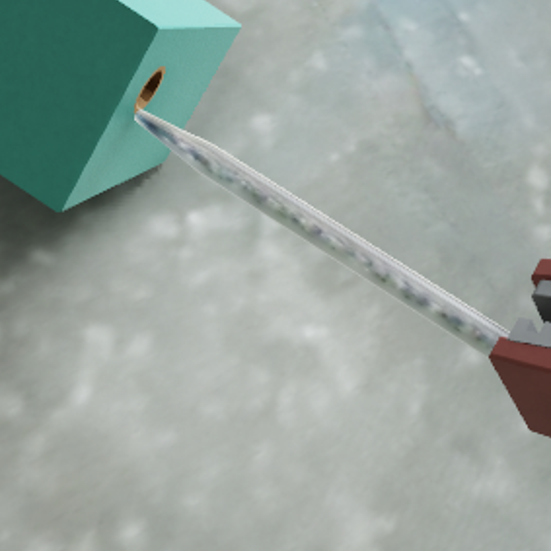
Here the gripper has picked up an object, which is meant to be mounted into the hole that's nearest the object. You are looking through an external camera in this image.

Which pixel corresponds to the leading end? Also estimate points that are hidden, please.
(137, 114)
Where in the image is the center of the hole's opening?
(149, 90)
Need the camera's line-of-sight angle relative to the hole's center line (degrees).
76°
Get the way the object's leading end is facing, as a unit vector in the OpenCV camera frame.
[-0.83, -0.54, 0.11]
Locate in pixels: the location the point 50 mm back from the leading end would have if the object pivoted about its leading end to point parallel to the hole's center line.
(388, 281)
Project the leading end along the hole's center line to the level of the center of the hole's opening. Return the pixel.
(134, 112)
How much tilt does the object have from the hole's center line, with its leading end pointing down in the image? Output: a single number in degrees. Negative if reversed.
+1
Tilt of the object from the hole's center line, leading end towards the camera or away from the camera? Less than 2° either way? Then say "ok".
Away
